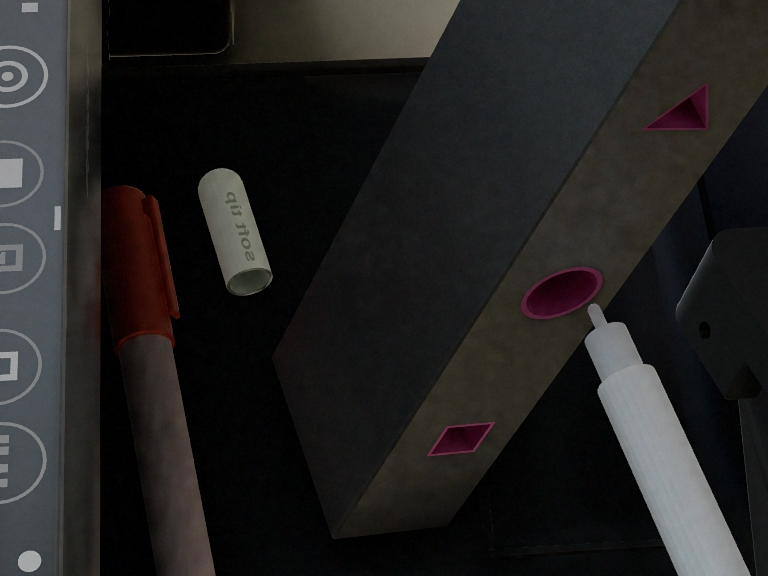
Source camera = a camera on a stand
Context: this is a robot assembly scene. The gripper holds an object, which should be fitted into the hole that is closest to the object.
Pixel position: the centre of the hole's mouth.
(561, 293)

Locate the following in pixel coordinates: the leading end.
(591, 304)

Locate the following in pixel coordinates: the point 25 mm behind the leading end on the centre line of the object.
(640, 412)

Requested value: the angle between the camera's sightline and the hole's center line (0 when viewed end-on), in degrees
61 deg

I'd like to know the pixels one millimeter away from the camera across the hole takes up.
2.5

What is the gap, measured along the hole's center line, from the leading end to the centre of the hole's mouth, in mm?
4 mm

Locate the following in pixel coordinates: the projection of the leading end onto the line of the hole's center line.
(568, 309)

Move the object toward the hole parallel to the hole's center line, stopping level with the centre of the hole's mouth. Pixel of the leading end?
(584, 289)

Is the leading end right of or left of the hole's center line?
right

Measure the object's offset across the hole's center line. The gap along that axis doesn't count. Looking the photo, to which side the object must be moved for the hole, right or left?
Left

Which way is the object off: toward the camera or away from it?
Away from the camera, 2 mm.

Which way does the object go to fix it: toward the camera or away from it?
Toward the camera, 2 mm.

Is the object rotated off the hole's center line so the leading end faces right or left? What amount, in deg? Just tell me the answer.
0 deg

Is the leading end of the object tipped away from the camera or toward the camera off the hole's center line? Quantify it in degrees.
toward, 1 deg

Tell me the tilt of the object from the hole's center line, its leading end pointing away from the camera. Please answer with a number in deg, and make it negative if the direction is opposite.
-1

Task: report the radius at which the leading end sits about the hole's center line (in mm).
5 mm
